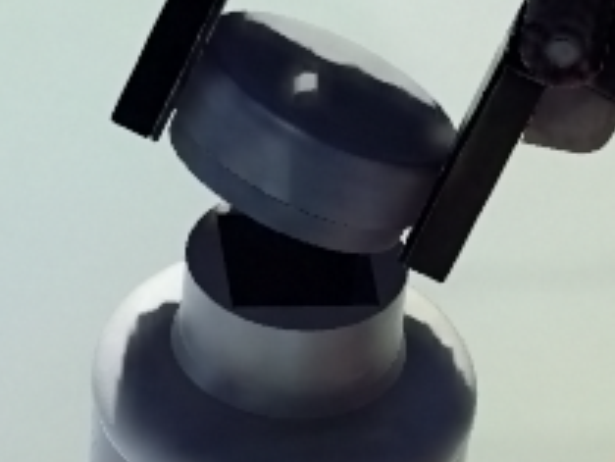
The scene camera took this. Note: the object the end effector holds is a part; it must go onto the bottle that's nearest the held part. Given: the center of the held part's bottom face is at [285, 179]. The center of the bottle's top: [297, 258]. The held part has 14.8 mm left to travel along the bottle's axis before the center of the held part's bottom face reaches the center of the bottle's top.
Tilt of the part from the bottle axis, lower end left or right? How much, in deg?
Left, 20°
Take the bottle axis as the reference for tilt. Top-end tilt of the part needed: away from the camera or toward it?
The top end needs tilting 15° toward the camera.
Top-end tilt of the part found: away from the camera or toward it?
The top end is tilted 15° away from the camera.
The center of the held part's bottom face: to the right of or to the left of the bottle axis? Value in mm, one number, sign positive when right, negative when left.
-2.7
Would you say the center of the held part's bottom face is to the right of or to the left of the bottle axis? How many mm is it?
Left, 2.7 mm
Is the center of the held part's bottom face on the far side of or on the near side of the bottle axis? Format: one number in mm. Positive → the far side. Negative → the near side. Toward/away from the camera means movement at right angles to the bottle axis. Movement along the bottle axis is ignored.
-0.9
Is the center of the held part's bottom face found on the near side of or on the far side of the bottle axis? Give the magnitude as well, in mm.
Near side, 0.9 mm
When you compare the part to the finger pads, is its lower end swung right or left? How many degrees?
Left, 1°
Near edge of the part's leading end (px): [291, 236]
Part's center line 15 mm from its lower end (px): [331, 91]
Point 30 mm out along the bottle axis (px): [314, 92]
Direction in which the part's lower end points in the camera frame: [-0.42, 0.81, 0.41]
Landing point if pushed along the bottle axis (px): [277, 260]
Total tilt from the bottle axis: 25°
